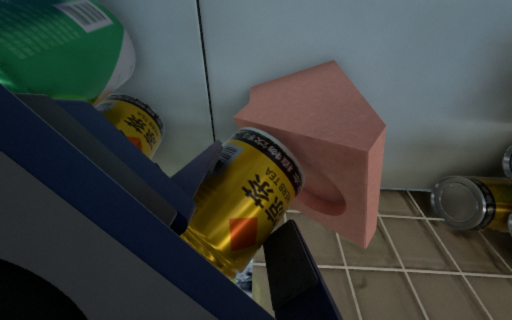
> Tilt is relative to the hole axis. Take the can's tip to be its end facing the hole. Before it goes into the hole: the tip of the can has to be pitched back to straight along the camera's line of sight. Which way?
Toward the lens
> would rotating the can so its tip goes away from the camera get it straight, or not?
no
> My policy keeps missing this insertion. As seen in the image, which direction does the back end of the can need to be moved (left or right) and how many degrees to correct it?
Left, 2 degrees
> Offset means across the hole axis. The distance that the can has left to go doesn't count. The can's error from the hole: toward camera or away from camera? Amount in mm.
Toward camera, 8.1 mm.
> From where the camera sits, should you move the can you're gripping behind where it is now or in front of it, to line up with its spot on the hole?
Behind
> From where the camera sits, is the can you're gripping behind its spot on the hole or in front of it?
In front
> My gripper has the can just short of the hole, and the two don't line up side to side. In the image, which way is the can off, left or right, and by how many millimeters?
Left, 33.4 mm
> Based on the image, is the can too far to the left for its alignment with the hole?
Yes
